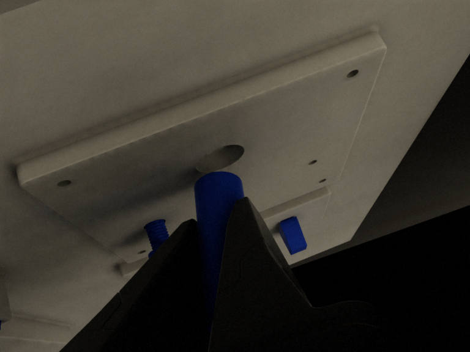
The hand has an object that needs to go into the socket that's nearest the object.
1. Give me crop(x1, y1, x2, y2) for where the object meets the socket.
crop(150, 120, 300, 270)
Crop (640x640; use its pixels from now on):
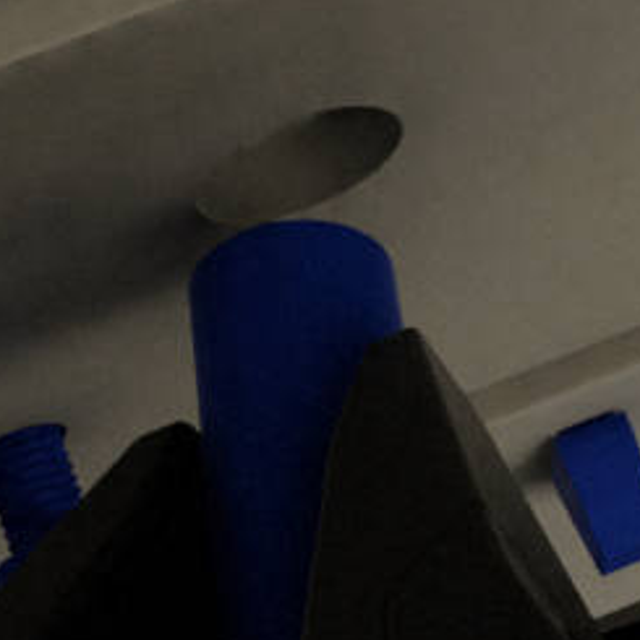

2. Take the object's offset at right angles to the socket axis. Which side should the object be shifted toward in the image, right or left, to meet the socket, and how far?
Right, 4.1 mm

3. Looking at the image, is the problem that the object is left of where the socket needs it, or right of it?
It's left of it.

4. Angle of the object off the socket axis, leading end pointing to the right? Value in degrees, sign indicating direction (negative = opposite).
11

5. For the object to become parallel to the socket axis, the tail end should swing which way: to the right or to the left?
right

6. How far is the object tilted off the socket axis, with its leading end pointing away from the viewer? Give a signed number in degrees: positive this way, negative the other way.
17

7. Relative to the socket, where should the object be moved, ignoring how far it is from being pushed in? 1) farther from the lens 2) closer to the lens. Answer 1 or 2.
2
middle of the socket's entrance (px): (300, 168)
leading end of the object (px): (291, 280)
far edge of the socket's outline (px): (315, 207)
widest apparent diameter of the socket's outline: 218 px
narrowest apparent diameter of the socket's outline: 87 px
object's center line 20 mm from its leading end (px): (319, 497)
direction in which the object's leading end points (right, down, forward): [-0.12, -0.78, 0.62]
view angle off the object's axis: 53 deg
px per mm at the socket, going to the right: 12.6
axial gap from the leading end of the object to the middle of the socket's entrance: 7.9 mm
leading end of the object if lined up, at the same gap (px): (336, 253)
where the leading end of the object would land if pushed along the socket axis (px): (256, 195)
